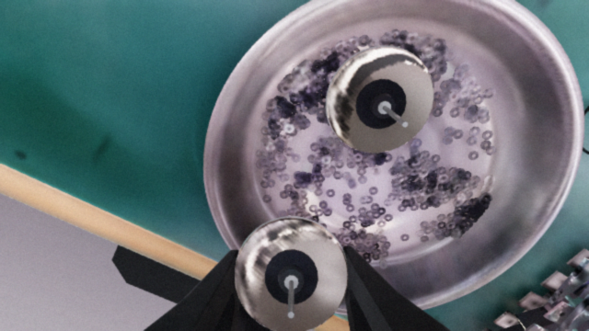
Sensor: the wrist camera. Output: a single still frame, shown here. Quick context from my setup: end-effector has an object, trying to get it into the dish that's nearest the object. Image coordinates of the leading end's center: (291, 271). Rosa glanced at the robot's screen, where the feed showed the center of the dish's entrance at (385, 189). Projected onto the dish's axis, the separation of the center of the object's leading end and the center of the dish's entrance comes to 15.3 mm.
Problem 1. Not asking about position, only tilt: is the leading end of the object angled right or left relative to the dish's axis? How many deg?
7° left

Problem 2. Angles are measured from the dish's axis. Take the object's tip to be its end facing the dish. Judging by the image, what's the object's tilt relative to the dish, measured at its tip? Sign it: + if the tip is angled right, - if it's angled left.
-7°

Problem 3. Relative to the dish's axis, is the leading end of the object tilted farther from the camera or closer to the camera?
farther

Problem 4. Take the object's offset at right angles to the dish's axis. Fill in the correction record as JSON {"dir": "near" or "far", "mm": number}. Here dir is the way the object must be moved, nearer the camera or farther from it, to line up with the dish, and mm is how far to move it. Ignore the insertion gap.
{"dir": "near", "mm": 17}

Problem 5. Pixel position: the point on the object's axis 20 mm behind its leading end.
(291, 295)

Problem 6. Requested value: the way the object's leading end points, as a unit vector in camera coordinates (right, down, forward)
[-0.01, 0.04, 1.00]

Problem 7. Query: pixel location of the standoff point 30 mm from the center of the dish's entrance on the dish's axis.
(415, 242)

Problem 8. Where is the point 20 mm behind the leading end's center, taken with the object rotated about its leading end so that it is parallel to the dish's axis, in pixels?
(289, 322)

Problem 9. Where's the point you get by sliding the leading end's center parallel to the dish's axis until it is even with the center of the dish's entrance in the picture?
(292, 243)
